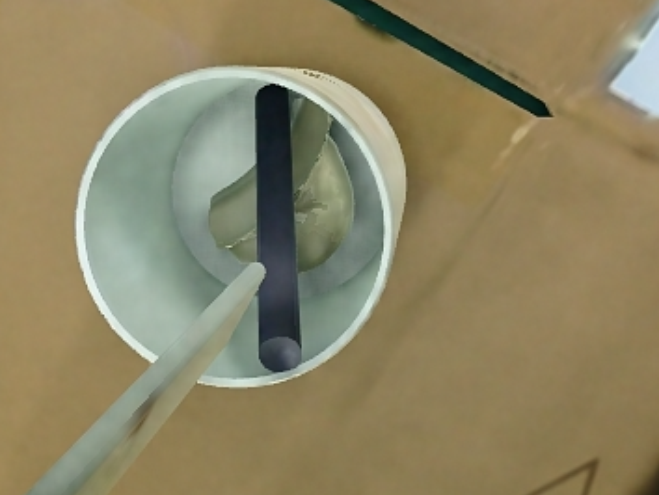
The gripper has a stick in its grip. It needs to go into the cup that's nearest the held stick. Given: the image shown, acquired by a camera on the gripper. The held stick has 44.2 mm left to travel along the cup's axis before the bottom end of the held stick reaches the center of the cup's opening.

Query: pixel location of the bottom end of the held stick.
[237, 305]

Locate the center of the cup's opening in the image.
[225, 236]

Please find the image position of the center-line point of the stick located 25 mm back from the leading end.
[206, 340]

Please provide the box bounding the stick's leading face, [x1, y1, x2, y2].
[207, 259, 268, 350]

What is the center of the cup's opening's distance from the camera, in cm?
22.7 cm

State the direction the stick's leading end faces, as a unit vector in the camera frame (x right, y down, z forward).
[0.31, -0.33, 0.89]

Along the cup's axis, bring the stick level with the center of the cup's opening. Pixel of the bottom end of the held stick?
[274, 261]

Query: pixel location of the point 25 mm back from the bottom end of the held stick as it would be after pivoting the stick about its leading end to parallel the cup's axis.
[207, 340]

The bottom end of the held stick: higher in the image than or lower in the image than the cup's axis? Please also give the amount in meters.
0.0058 m lower

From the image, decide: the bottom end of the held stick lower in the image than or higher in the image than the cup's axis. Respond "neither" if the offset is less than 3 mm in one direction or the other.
lower

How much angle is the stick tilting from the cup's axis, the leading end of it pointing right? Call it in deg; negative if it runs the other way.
0.6
